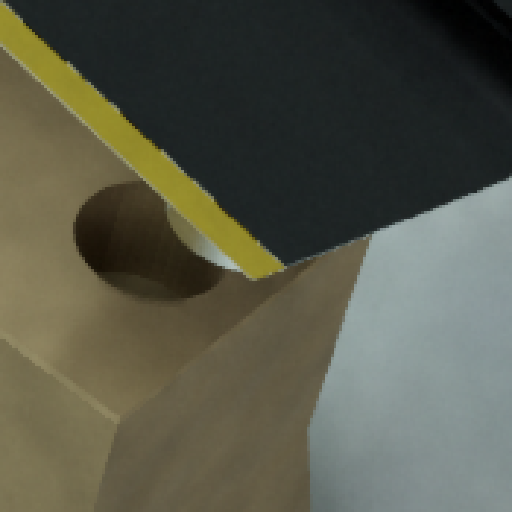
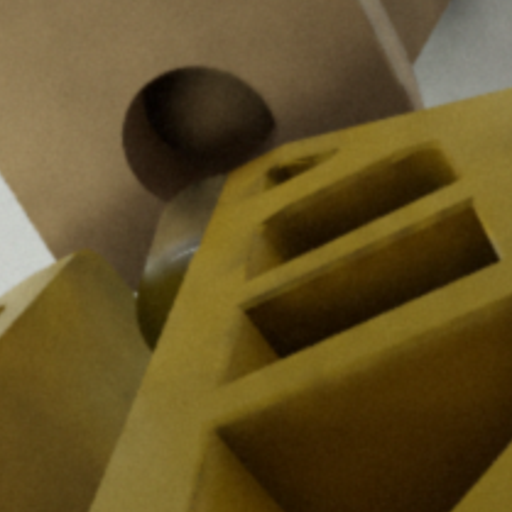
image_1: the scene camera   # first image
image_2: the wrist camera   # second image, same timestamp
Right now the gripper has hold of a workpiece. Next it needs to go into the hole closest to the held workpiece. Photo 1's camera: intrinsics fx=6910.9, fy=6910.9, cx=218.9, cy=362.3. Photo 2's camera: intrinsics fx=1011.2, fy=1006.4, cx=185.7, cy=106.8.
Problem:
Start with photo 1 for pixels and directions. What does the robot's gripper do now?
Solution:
Move the workpiece 7.2 mm left and 2.8 mm away from the camera. Then push it straight in.
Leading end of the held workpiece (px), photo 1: [238, 219]
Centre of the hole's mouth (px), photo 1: [152, 241]
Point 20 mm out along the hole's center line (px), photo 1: [195, 95]
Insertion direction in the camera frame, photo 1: [-0.20, 0.66, 0.72]
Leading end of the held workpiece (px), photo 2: [235, 243]
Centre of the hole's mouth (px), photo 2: [199, 140]
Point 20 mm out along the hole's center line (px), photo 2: [172, 232]
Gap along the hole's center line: 9.0 mm
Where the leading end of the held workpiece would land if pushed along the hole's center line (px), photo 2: [242, 202]
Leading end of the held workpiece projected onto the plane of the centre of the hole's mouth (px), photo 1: [219, 283]

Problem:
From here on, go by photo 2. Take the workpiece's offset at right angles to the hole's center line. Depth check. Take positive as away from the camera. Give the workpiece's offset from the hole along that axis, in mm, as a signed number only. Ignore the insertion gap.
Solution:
+5.5

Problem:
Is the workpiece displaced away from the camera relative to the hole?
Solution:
Yes

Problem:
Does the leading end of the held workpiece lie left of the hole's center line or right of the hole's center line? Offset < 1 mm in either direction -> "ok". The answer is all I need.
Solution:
Right
